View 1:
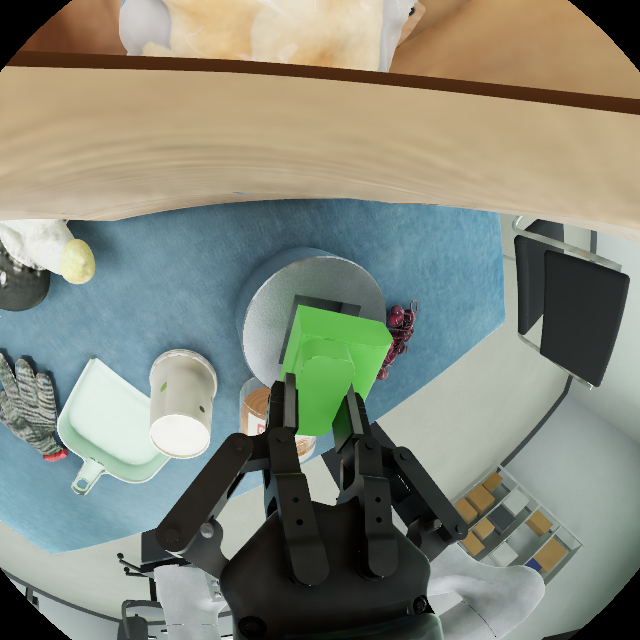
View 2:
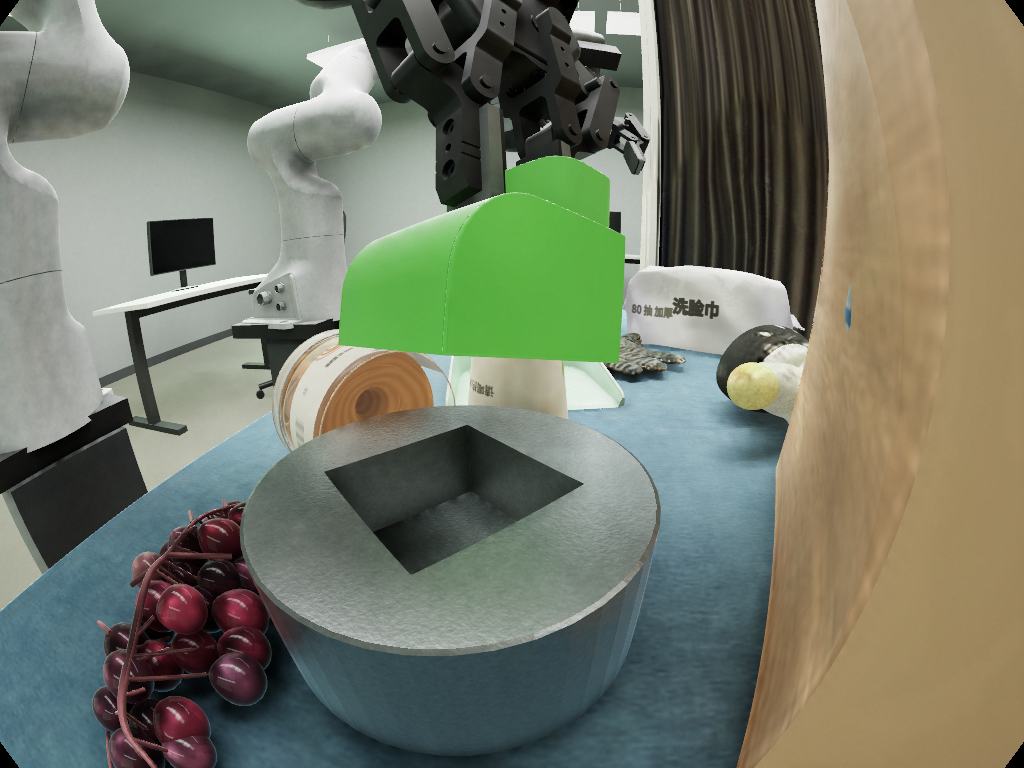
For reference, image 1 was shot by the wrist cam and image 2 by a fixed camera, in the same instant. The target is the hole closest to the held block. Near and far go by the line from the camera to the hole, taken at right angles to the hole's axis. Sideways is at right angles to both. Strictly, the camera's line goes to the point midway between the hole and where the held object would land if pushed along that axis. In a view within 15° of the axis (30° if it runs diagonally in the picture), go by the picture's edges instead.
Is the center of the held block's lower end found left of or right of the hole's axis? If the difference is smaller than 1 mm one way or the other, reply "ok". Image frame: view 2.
Right

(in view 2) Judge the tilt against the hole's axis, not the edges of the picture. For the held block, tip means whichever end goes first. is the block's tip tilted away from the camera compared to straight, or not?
no

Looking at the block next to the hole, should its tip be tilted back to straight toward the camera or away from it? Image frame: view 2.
Its tip should be tilted back away from the camera.

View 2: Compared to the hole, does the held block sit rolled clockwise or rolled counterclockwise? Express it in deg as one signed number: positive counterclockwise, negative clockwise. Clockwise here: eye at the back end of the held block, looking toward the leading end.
1

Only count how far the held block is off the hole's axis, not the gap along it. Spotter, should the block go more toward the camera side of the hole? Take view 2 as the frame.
Yes

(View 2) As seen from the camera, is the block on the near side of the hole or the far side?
far

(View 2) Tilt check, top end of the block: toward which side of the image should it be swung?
Left

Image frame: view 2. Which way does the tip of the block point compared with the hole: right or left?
Left
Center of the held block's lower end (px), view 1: (329, 351)
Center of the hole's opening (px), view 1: (320, 334)
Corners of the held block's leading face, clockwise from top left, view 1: (298, 304), (382, 322), (354, 388), (279, 378)
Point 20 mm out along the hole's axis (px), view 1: (329, 344)
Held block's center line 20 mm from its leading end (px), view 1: (334, 367)
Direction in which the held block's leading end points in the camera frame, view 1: [-0.12, -0.44, 0.89]
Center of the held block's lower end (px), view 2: (473, 353)
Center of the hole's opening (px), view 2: (446, 480)
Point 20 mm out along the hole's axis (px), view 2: (441, 424)
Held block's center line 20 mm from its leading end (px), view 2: (477, 285)
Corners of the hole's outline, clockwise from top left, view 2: (323, 471), (467, 424), (584, 483), (410, 575)
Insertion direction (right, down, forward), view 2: [0.01, 0.95, 0.32]
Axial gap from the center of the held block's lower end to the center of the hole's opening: 41 mm
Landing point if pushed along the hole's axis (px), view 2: (478, 474)
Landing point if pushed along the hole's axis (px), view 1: (310, 329)

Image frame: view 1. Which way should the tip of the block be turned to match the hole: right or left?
Left
